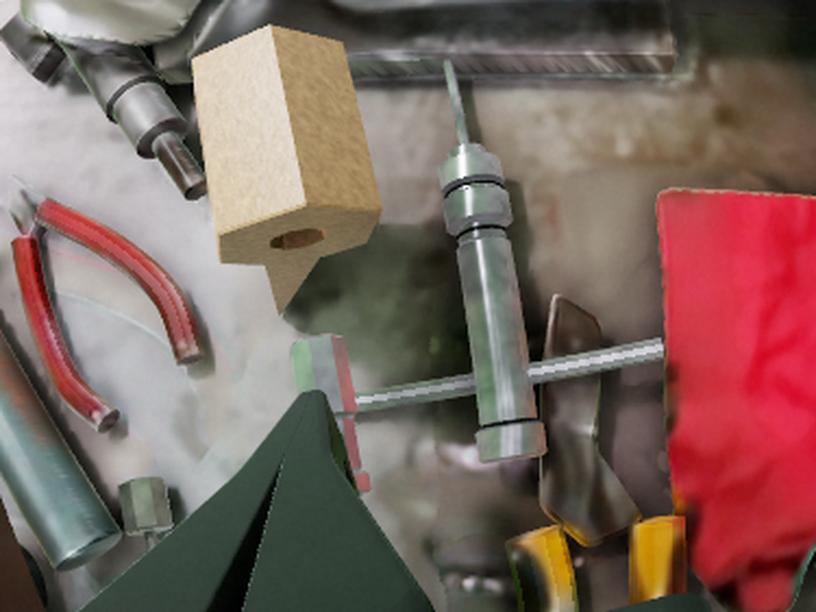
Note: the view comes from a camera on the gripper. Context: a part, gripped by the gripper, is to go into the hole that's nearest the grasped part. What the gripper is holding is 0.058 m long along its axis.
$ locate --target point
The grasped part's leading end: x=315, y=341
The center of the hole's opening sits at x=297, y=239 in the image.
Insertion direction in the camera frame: [-0.15, -0.94, 0.31]
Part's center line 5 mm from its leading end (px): x=319, y=364
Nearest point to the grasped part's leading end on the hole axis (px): x=317, y=344
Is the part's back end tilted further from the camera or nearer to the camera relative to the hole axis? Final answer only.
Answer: Nearer
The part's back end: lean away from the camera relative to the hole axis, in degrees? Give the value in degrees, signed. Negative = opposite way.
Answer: -4
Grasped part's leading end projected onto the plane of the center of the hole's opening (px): x=296, y=234
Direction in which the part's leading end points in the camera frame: [-0.14, -0.91, 0.38]
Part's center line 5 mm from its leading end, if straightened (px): x=319, y=364
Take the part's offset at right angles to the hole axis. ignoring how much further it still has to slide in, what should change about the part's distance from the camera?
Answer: make it farther
